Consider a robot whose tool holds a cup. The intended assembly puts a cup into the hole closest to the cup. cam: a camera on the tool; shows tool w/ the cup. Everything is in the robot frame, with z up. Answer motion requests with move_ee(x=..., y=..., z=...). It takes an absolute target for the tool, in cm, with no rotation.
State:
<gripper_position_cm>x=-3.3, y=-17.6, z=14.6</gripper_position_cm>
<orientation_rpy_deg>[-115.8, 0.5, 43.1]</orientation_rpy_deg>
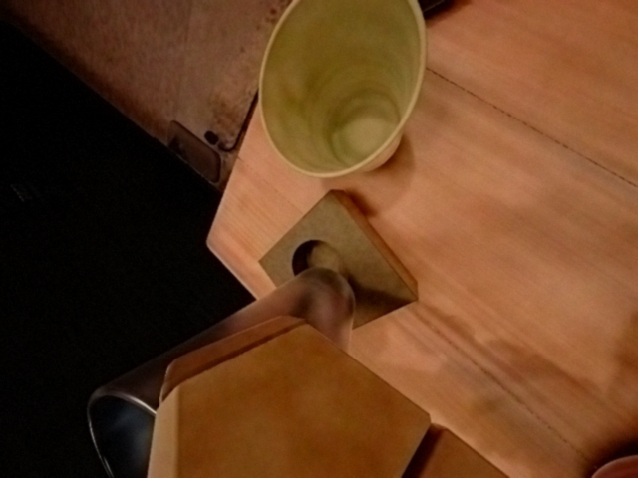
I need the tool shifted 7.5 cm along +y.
move_ee(x=-3.3, y=-10.1, z=14.6)
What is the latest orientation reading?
[-115.8, 0.5, 43.1]
